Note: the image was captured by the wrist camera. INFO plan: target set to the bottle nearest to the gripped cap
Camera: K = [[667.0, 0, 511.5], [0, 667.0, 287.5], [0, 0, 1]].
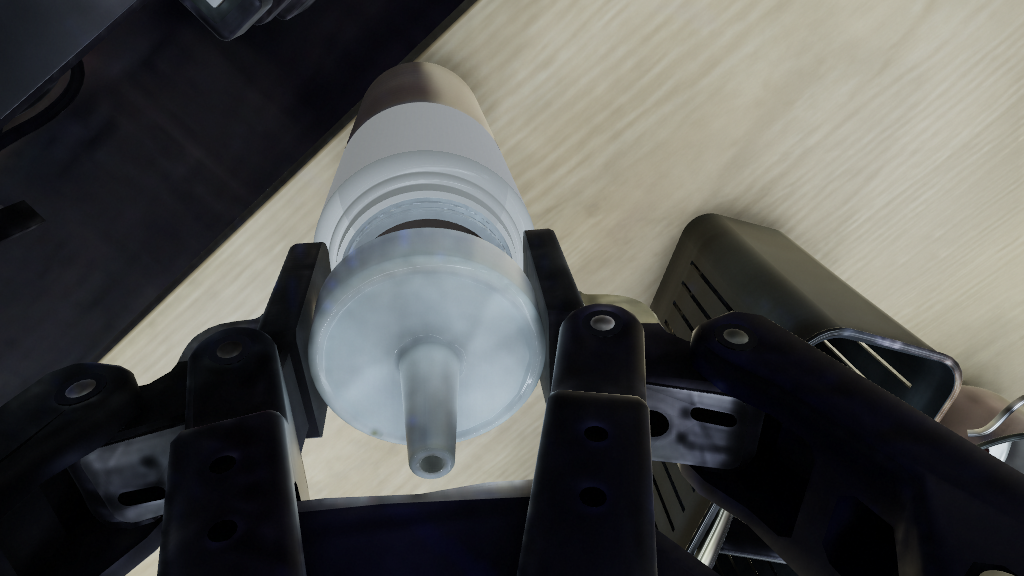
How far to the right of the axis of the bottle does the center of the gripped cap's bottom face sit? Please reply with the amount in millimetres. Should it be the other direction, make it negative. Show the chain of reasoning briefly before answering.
Leading end at [428, 326], bottle at [429, 290]
Gap along the axis ≈ 14.2 mm
Pushed straight on, it lands at [427, 291]
Its miss has a component of 1.8 px to the left
Scale that way ≈ 5.06 px/mm
Offset = 1.8 / 5.06 = 0.4 mm
Answer: -0.4
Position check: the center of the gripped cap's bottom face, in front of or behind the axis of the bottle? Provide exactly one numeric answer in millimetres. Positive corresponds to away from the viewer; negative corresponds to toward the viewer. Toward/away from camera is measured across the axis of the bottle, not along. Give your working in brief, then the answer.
Leading end at [428, 326], bottle at [429, 290]
Gap along the axis ≈ 14.2 mm
Pushed straight on, it lands at [427, 291]
Its miss has a component of 0.7 px away from the viewer
Scale that way ≈ 4.49 px/mm
Offset = 0.7 / 4.49 = 0.2 mm
Answer: 0.2
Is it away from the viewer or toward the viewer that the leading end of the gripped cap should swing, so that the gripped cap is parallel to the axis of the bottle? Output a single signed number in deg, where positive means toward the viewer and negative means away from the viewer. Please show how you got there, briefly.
If it were straight, the gripped cap would be seen about 30° from end-on
It's seen about 34° from end-on
Its tail end leans 34 - 30 = 4° away from the viewer, so its leading end points toward the viewer
Answer: -4
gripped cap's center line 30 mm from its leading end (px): [431, 445]
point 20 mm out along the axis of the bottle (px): [431, 342]
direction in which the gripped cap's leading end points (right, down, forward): [-0.12, -0.52, 0.85]
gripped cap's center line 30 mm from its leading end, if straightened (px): [433, 431]
